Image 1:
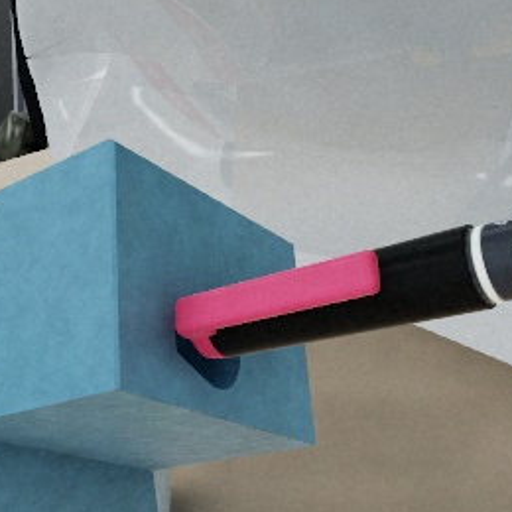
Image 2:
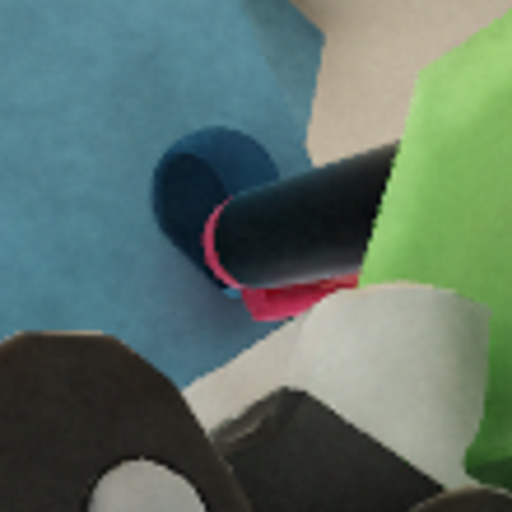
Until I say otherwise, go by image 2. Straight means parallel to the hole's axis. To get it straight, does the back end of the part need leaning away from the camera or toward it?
Toward the camera

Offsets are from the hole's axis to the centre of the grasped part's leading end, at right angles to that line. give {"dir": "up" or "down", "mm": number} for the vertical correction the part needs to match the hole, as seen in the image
{"dir": "up", "mm": 5.8}

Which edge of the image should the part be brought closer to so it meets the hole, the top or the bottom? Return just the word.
top

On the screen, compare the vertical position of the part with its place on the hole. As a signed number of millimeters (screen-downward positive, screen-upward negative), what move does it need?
-5.8 mm
